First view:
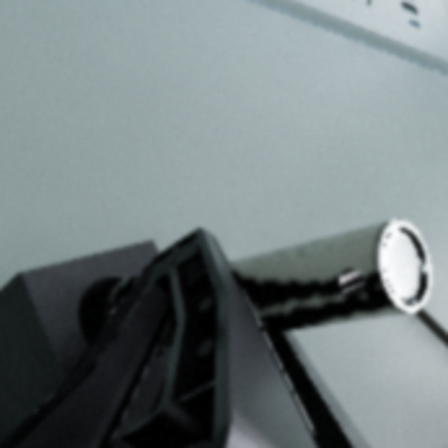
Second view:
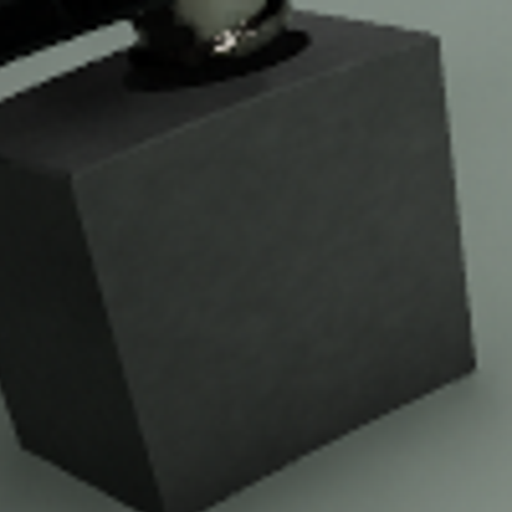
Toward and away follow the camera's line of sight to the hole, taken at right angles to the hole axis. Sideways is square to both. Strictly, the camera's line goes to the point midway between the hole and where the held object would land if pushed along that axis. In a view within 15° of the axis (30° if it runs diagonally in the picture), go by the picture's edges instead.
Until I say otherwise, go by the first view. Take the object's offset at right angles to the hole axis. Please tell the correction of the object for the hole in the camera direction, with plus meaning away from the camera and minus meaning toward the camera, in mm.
-1.9 mm
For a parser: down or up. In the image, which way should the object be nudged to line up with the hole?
up
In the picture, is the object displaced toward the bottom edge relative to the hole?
Yes
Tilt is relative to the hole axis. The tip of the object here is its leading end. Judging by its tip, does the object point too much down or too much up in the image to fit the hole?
up
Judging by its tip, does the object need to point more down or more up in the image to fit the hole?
down
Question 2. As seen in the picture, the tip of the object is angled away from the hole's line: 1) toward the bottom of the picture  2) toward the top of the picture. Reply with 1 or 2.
2
